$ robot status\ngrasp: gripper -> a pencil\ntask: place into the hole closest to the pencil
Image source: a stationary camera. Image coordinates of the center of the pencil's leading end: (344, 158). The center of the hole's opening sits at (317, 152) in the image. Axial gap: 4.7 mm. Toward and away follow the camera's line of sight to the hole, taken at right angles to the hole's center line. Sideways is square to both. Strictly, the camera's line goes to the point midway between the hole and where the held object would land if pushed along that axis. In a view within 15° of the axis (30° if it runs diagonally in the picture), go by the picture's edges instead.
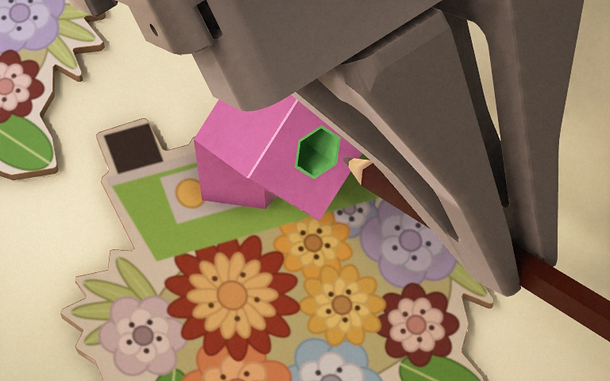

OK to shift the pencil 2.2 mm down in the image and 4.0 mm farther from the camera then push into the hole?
Not yet. That move goes the wrong way. Move the pencil 2.2 mm down in the image and 4.0 mm closer to the camera. Then guide it straight in.
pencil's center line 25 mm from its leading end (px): (397, 190)
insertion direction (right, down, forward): [-0.47, -0.33, 0.82]
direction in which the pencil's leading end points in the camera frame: [-0.46, -0.31, 0.83]
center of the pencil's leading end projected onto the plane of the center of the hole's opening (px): (334, 152)
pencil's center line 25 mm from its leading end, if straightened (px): (398, 193)
